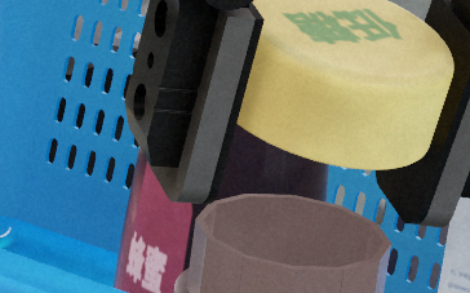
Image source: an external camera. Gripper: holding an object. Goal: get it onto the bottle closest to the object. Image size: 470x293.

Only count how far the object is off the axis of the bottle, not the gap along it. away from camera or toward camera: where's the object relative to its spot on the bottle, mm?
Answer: away from camera, 2.5 mm
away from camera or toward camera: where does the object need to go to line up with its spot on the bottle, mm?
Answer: toward camera, 2.5 mm
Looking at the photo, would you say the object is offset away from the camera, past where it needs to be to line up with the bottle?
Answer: Yes
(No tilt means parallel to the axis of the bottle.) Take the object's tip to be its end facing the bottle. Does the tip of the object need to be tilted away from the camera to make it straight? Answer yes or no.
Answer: no
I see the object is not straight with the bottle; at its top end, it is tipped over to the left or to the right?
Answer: It is tipped to the right.
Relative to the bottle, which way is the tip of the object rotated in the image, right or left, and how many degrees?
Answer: Left, 9 degrees
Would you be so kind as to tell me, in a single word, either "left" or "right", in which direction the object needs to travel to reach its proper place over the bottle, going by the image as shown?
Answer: left
